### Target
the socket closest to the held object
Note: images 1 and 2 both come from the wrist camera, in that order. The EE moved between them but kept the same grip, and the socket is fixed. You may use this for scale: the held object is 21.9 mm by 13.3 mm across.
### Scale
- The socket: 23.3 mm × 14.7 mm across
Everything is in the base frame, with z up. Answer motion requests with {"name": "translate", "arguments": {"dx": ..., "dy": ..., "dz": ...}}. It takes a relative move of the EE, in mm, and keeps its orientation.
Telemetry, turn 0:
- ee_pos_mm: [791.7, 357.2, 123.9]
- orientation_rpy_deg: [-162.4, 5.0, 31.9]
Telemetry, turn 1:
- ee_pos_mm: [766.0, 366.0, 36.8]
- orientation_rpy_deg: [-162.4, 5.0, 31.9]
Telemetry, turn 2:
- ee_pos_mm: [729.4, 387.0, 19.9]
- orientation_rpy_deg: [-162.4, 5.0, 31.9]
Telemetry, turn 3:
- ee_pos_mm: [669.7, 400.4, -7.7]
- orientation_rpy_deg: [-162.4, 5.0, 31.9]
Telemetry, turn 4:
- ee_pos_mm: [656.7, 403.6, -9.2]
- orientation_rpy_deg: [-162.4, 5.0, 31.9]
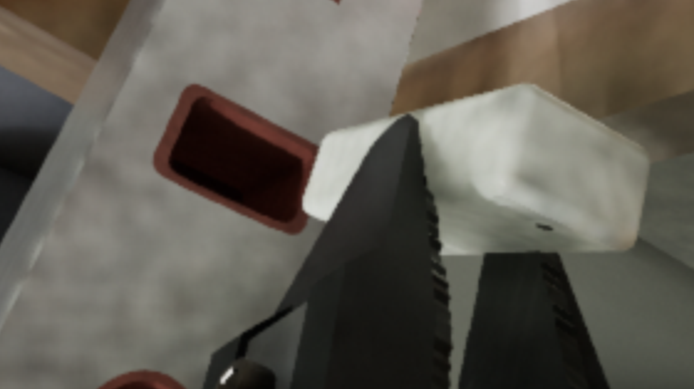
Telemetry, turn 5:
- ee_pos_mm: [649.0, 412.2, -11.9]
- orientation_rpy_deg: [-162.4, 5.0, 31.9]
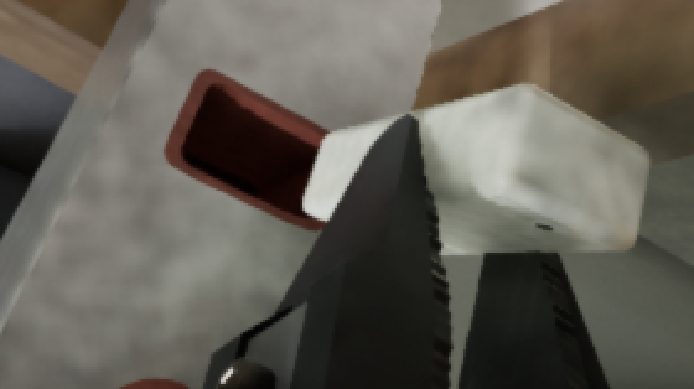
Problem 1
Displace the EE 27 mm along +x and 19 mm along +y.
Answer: {"name": "translate", "arguments": {"dx": 27.0, "dy": 19.0, "dz": 0.0}}
